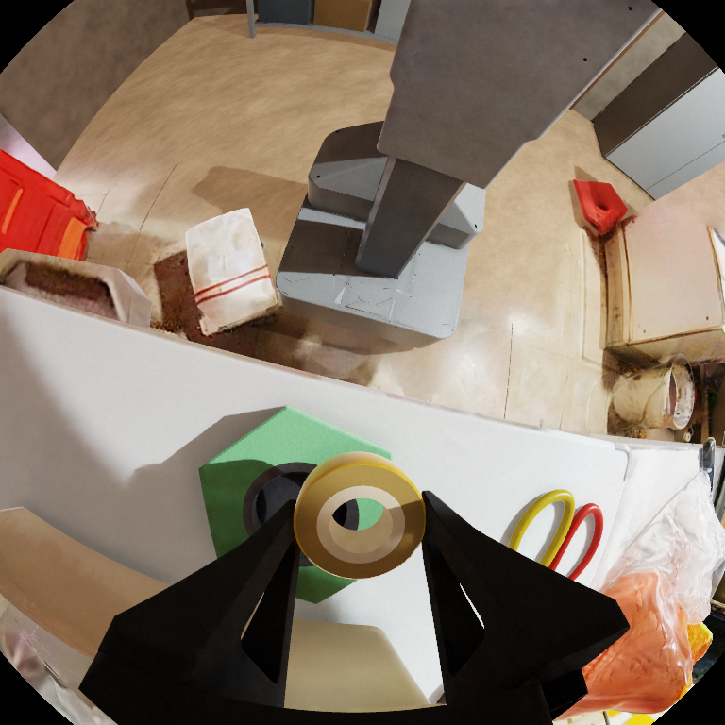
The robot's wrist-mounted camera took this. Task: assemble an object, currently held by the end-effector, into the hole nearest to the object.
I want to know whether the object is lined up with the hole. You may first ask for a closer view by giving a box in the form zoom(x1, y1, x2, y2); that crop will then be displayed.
zoom(190, 290, 540, 640)
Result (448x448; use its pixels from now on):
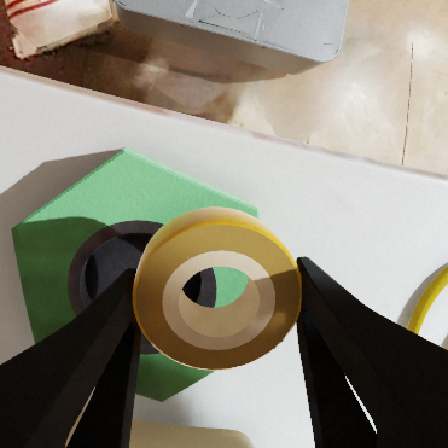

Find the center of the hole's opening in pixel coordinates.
[141, 291]

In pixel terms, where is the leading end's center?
[213, 277]

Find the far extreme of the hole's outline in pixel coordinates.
[148, 344]

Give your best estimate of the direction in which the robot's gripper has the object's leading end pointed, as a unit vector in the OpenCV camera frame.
[-0.09, 0.08, 0.99]

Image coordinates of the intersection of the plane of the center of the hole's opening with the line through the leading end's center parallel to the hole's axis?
[204, 251]

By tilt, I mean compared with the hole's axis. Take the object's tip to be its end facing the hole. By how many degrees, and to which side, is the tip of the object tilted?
3° to the right

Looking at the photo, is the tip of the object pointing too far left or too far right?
It's pointing too far right.

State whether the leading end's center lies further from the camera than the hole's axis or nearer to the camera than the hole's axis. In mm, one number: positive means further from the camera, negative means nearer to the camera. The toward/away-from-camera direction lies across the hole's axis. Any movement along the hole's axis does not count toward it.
-13.8

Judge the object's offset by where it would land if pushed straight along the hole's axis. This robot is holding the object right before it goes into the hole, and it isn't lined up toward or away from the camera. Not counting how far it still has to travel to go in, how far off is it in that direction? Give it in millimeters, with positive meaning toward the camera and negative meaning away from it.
+13.8 mm

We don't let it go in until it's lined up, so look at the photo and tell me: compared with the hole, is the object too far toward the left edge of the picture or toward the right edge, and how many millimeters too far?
Toward the right edge, 23.4 mm
